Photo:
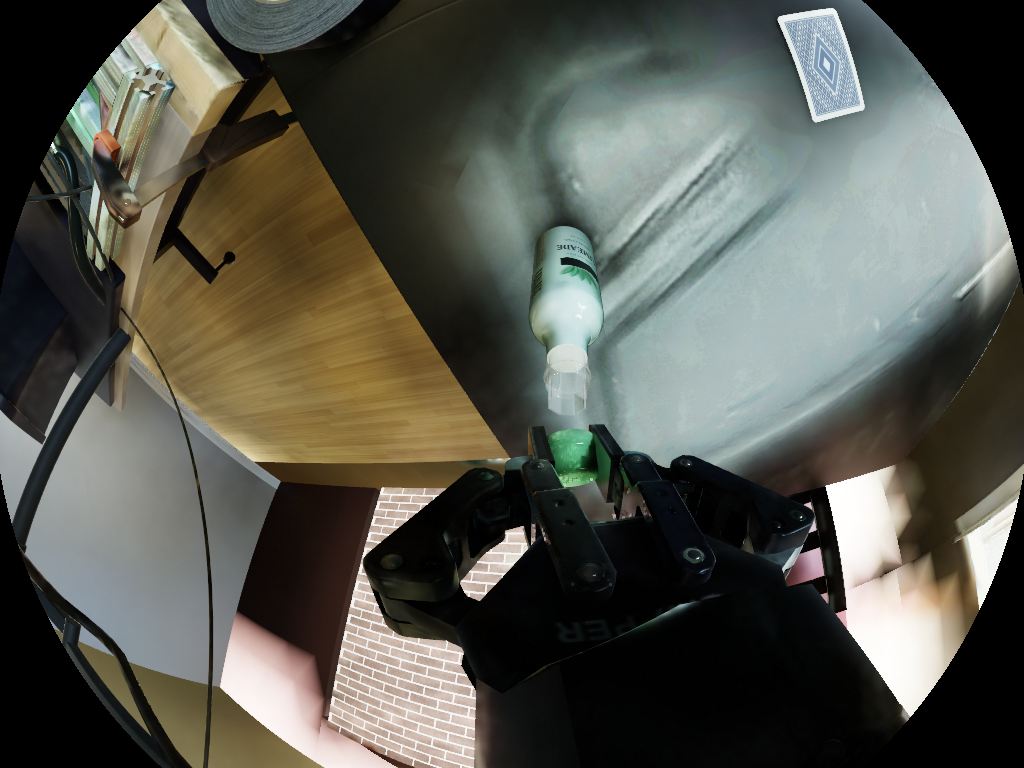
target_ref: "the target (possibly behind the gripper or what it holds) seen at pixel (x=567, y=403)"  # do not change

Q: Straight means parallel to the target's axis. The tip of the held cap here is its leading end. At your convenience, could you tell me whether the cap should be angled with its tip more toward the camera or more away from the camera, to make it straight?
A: Away

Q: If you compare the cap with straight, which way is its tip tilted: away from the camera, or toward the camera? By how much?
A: Toward the camera, 9 degrees

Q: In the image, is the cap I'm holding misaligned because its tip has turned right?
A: No

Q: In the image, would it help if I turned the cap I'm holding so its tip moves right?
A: Yes
